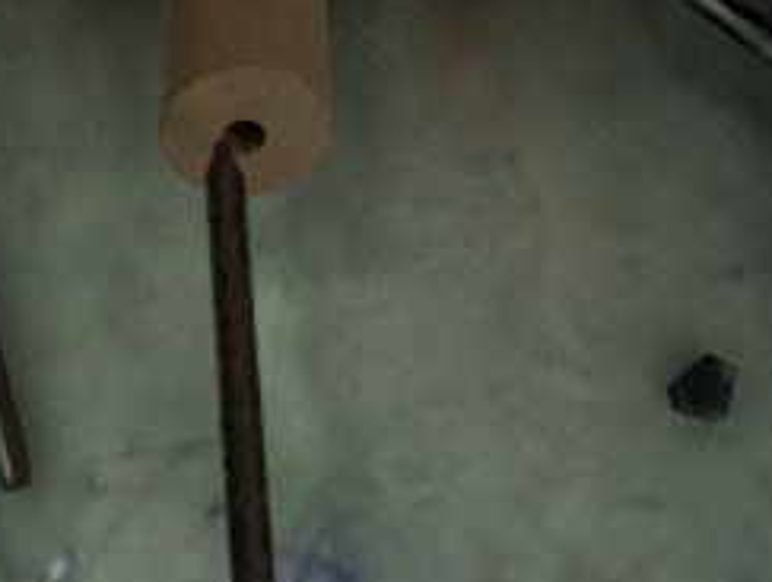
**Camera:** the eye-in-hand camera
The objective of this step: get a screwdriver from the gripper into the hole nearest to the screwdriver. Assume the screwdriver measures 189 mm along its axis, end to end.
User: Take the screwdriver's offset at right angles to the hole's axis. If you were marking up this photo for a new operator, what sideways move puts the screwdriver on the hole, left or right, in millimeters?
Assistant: Right, 3 mm

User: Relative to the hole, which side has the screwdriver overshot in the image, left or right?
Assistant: Left

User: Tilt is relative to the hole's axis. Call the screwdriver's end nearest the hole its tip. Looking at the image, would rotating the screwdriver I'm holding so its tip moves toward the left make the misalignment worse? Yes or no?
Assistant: Yes

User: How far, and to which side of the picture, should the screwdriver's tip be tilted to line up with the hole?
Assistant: 3° to the right

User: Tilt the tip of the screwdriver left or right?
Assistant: Right

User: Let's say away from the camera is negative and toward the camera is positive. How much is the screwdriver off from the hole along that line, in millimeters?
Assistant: +4 mm

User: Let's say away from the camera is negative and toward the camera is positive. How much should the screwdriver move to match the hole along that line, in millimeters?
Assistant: -4 mm
